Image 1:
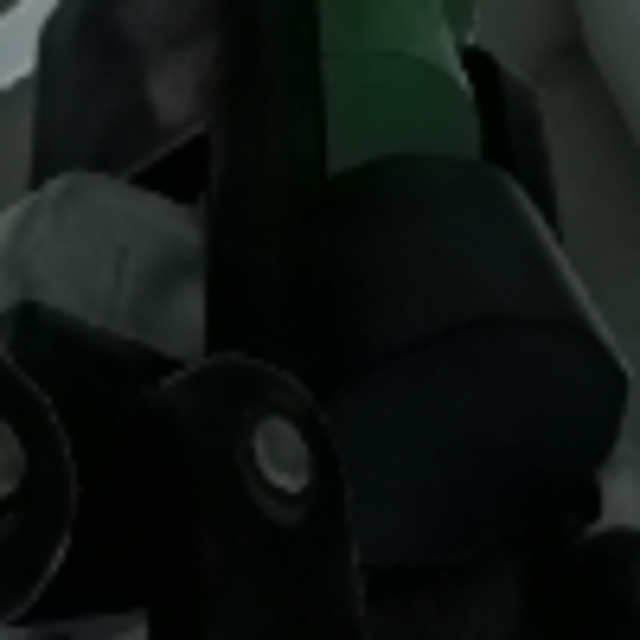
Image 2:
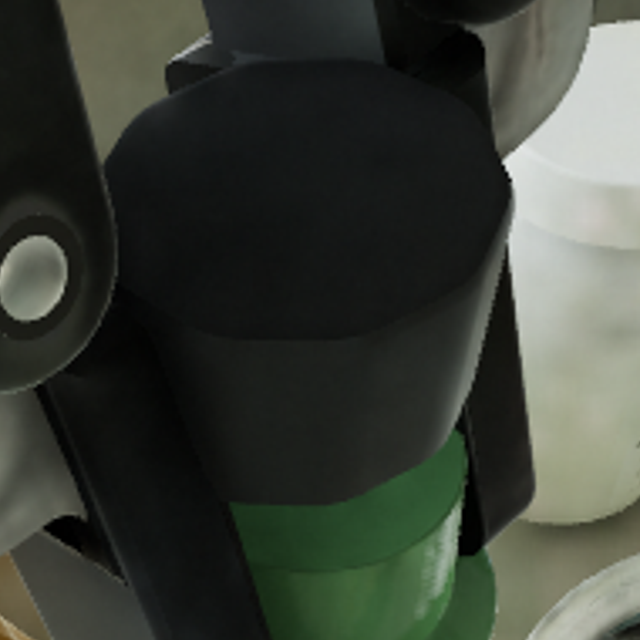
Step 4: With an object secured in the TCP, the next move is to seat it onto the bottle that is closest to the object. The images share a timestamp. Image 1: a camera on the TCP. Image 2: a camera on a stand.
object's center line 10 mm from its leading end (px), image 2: [289, 249]

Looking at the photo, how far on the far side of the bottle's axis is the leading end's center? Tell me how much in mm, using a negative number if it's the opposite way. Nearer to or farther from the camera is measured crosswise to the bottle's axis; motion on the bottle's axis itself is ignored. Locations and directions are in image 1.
2.3
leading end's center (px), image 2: [283, 366]

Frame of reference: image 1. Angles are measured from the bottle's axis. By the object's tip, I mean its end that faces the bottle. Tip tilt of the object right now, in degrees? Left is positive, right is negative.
+4°

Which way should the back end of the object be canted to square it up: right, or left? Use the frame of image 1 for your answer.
It should be canted left.
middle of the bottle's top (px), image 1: [340, 167]
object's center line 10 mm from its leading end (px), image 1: [430, 395]
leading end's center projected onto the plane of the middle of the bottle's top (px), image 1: [350, 190]
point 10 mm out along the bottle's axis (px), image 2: [319, 349]

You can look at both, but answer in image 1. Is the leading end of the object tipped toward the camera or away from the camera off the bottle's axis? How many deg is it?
0 degrees
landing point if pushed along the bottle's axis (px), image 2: [281, 463]
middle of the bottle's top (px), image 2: [313, 455]
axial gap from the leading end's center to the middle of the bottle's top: 9.3 mm
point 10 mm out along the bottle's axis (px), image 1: [374, 270]
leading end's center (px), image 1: [381, 284]

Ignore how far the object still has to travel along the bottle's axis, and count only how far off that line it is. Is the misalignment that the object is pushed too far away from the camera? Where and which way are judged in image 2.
No

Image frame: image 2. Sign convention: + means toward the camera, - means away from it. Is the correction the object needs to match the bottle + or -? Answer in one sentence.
The correction is -.

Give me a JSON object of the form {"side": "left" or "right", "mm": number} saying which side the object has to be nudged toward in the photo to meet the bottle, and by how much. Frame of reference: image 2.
{"side": "right", "mm": 2.1}
